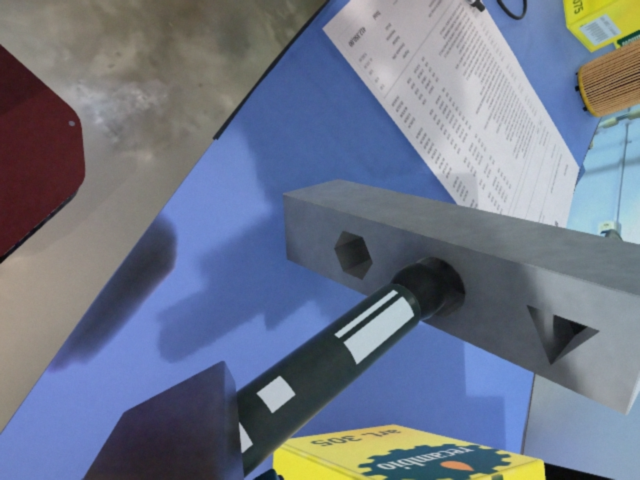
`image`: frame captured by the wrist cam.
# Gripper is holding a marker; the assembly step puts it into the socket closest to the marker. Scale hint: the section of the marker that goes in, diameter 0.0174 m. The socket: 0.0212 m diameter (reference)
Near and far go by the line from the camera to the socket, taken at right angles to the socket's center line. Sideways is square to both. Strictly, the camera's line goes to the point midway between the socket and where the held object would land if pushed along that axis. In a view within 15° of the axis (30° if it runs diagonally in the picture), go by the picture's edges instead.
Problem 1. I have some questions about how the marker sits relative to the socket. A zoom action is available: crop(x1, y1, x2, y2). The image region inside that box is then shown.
crop(300, 190, 510, 400)
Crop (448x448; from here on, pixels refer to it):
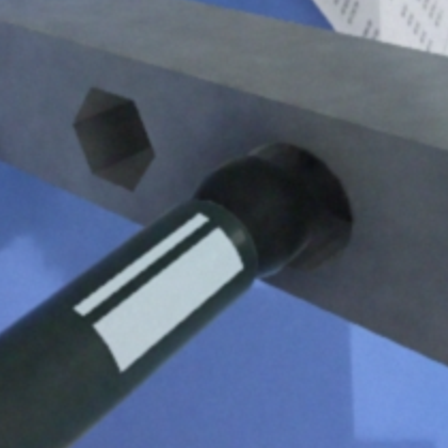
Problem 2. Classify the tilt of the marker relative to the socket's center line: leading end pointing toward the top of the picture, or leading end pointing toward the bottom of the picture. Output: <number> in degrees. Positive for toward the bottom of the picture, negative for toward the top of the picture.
-6
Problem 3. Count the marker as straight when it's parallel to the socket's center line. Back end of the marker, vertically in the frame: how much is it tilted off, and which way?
6°, down
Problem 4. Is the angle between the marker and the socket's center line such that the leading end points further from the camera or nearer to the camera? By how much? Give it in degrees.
5 degrees nearer
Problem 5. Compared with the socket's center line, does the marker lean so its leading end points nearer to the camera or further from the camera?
Nearer
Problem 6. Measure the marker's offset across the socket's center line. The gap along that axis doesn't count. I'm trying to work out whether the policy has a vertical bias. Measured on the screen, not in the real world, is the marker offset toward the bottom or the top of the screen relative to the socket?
Top
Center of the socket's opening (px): (289, 207)
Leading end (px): (269, 200)
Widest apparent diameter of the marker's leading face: 107 px
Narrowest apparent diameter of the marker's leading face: 73 px
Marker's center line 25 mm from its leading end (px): (167, 282)
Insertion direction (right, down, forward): [0.73, -0.27, 0.62]
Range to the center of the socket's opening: 14.5 cm
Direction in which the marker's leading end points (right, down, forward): [0.71, -0.39, 0.58]
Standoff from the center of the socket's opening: 4 mm
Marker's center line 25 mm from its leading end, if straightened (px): (165, 262)
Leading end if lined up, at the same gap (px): (276, 214)
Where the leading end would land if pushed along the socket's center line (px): (281, 193)
